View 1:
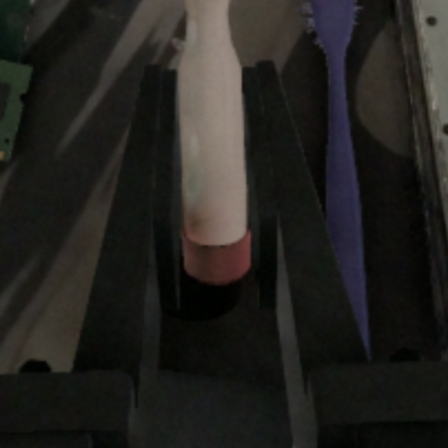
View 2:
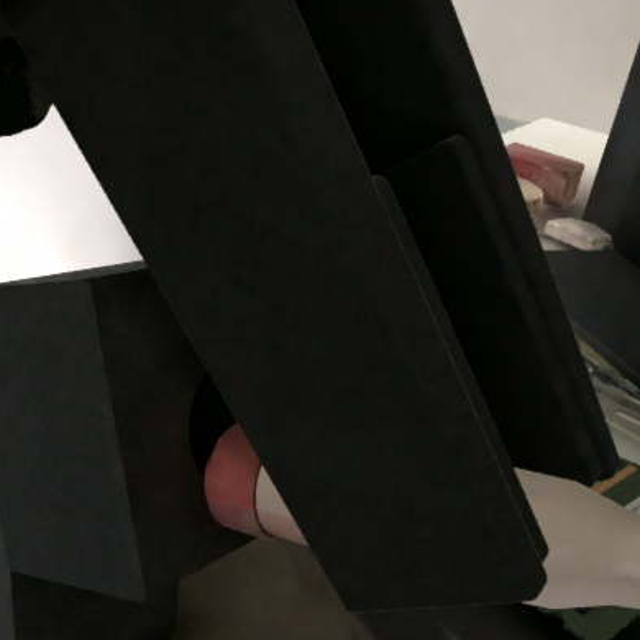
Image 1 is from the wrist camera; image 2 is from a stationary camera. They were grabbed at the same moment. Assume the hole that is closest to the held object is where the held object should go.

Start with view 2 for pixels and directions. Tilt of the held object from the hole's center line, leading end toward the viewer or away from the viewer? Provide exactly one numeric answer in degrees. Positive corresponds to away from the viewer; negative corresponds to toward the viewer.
-5
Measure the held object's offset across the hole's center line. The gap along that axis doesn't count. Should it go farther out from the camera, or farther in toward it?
Farther out from the camera, 1.3 mm.
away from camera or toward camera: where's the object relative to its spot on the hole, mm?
toward camera, 1.3 mm
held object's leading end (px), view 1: [217, 269]
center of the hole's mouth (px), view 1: [197, 288]
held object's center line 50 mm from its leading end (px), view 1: [208, 47]
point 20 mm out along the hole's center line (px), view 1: [195, 202]
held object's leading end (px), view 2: [232, 472]
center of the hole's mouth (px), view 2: [238, 425]
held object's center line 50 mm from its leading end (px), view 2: [606, 554]
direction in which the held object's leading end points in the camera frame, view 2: [-0.82, -0.16, 0.55]
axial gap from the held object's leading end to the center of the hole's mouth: 0.7 mm
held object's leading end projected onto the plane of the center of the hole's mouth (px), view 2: [228, 472]
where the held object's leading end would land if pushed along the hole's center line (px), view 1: [217, 272]
